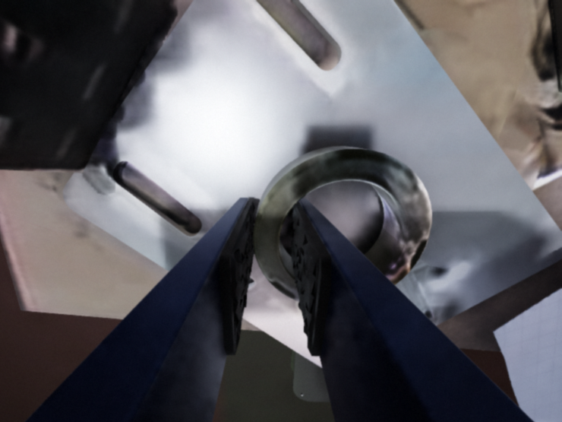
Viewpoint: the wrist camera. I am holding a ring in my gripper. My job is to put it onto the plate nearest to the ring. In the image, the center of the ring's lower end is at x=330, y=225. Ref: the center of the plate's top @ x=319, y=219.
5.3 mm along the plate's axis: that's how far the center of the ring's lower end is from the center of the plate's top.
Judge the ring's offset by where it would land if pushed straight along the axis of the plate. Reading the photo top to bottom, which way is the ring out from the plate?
Toward the bottom

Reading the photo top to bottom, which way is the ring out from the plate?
Toward the bottom

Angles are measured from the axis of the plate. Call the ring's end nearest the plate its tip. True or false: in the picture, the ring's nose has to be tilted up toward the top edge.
False

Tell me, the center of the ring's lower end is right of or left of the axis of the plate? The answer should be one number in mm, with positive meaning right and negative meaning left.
4

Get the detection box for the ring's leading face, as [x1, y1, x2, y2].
[256, 146, 407, 285]

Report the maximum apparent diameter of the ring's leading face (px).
156 px

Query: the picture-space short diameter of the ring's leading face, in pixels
134 px

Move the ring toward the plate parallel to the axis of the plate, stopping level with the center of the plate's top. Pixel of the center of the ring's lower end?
x=327, y=222

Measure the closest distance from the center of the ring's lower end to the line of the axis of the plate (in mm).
4 mm
